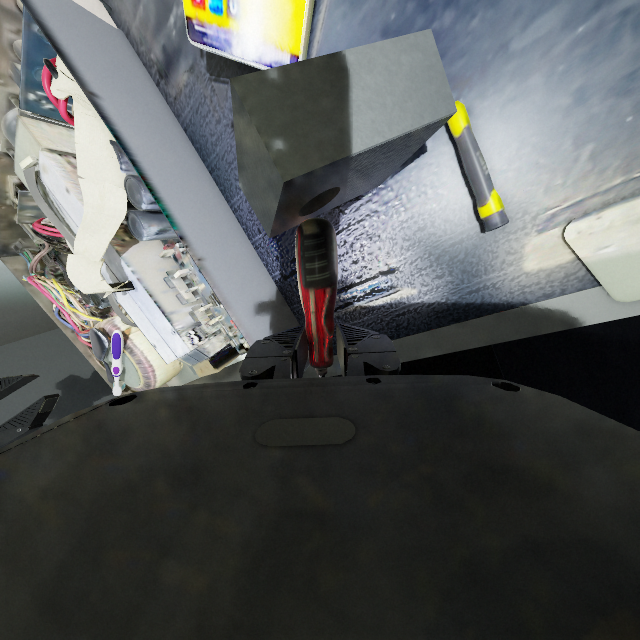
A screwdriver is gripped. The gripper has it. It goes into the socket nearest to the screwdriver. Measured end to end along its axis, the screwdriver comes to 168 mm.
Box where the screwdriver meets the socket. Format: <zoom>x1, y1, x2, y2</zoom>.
<zoom>240, 130, 460, 350</zoom>
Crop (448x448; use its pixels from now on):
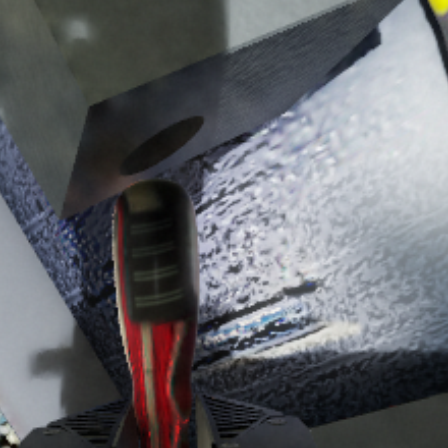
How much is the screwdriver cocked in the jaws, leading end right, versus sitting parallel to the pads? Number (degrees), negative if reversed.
0
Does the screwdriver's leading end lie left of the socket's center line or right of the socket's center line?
Left
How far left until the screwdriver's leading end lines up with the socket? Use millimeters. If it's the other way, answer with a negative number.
-7.2
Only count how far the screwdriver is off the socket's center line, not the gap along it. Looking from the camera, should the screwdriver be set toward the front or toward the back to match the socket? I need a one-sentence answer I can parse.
It should be set toward the front.
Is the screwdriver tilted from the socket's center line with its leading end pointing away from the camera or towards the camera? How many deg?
4° away
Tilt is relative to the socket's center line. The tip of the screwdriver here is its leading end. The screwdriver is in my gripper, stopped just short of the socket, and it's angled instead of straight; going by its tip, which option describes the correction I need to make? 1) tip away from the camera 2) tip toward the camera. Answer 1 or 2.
2
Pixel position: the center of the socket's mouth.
(160, 147)
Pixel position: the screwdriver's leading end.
(153, 179)
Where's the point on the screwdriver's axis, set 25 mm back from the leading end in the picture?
(156, 252)
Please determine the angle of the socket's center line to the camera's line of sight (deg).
76
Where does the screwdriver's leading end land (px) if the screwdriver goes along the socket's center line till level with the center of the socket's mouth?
(145, 165)
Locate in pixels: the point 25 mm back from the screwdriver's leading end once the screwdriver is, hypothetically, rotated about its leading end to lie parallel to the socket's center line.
(185, 243)
